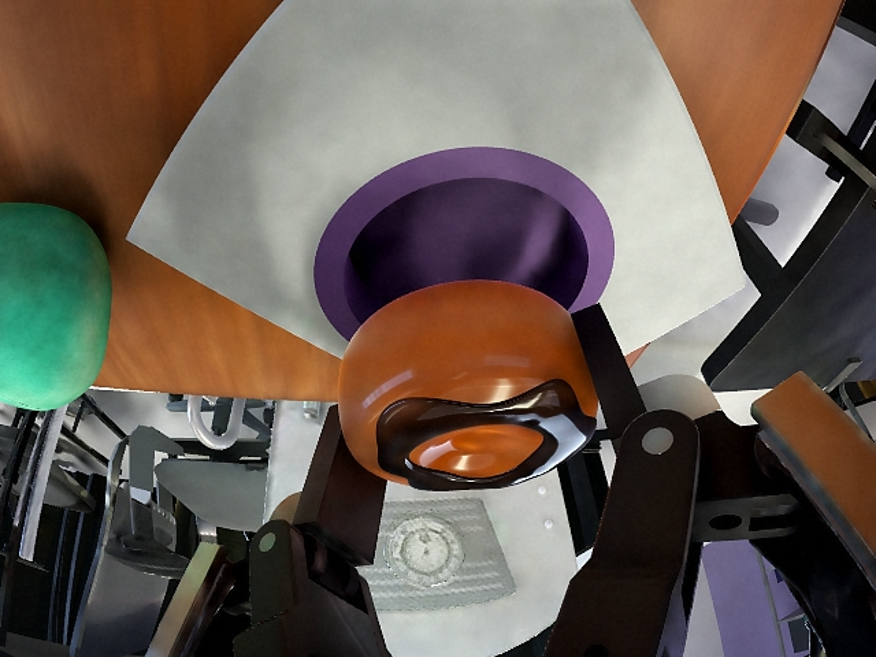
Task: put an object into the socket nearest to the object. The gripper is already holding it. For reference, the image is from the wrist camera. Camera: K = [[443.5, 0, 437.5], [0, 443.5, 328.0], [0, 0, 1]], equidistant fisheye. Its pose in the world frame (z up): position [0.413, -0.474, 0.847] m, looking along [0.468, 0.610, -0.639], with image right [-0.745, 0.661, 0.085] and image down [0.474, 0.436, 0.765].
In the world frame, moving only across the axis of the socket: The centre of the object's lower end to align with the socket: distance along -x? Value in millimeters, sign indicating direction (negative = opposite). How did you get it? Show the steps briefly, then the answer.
Move right ≈ 4.5 mm, along [-0.84, 0.54, 0.00]
Move farther from the camera ≈ -12.3 mm, along [0.54, 0.84, 0.00]
x: 4.5 × -0.84 + -12.3 × 0.54 = -10.4 mm
Answer: 10.4
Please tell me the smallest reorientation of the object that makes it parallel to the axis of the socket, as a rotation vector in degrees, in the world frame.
[-1, 0, 0]
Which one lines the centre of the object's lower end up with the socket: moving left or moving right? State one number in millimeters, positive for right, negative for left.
4.5
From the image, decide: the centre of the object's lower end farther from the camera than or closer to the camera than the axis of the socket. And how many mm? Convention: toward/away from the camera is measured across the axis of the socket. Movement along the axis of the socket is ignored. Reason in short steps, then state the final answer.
Leading end at (463, 360), socket at (469, 285)
Gap along the axis ≈ 13.5 mm
Pushed straight in, it lands at (457, 320)
Its miss has a component of 32.1 px farther from the camera
Scale that way ≈ 2.61 px/mm
Offset = 32.1 / 2.61 = 12.3 mm
Answer: Farther, 12.3 mm
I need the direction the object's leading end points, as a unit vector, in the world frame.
[0.00, 0.01, -1.00]
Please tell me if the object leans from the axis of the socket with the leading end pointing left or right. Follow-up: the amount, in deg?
0°
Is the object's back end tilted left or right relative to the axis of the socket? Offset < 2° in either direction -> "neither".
neither
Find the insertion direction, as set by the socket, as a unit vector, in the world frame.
[0.00, 0.00, -1.00]
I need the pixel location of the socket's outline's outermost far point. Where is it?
(479, 356)
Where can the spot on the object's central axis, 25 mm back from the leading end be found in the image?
(476, 451)
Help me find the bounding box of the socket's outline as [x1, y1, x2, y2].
[344, 177, 588, 358]
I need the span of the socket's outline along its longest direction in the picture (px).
247 px
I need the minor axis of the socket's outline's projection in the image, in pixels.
178 px
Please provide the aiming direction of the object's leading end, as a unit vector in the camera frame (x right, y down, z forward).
[-0.08, -0.76, 0.65]
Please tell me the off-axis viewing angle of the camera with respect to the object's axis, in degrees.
54°
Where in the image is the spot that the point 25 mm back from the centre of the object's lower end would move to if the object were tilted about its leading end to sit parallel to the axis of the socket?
(476, 451)
